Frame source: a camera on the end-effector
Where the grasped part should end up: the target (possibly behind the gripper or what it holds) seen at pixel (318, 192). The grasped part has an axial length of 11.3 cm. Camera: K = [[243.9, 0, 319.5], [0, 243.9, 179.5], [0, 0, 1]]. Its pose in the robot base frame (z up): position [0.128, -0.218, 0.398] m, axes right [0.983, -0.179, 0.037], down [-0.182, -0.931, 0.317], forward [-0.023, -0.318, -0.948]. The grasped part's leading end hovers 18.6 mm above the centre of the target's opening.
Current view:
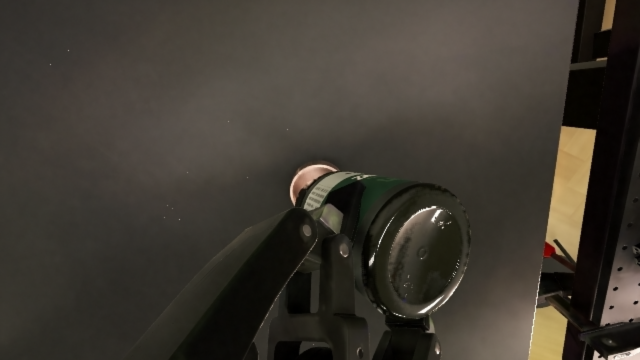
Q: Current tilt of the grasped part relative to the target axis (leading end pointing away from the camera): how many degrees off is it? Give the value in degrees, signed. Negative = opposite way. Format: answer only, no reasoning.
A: 10

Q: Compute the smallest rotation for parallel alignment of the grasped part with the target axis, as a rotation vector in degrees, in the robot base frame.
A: [7, -24, 0]

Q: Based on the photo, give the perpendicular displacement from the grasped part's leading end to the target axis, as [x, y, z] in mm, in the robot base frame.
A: [-0.5, 4.8, 0.0]

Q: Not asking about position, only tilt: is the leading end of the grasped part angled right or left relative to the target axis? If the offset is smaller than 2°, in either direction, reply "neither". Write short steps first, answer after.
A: Leading end at [321, 205]
50 mm back along its center line: [352, 219]
If it were straight, that would be at [324, 236]
The difference has a component of 29.6 px right
At about 1.49 px/mm, that's 29.6 / 1.49 = 19.9 mm
Its tail end leans asin(19.9 / 50) = 23° that way, so its leading end points left
Answer: Left

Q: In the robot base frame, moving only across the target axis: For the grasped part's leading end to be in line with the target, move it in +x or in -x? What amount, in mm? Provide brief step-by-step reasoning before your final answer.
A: Move right ≈ -1.0 mm, along [1.00, -0.09, 0.00]
Move away from the camera ≈ -4.8 mm, along [-0.09, -1.00, 0.00]
x: -1.0 × 1.0 + -4.8 × -0.09 = -0.6 mm
Answer: -x, 0.6 mm

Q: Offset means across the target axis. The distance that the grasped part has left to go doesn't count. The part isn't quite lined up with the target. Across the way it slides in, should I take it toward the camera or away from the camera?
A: toward

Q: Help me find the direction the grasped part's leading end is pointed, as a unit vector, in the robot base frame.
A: [-0.41, -0.12, -0.90]

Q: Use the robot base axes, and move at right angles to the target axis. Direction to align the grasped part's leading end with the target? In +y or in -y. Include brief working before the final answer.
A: Move right ≈ -1.0 mm, along [1.00, -0.09, 0.00]
Move away from the camera ≈ -4.8 mm, along [-0.09, -1.00, 0.00]
y: -1.0 × -0.09 + -4.8 × -1.0 = 4.9 mm
Answer: +y
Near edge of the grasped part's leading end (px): [316, 178]
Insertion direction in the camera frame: [-0.04, -0.32, 0.95]
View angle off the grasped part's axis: 28°
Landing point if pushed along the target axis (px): [320, 197]
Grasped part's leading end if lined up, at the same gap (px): [319, 200]
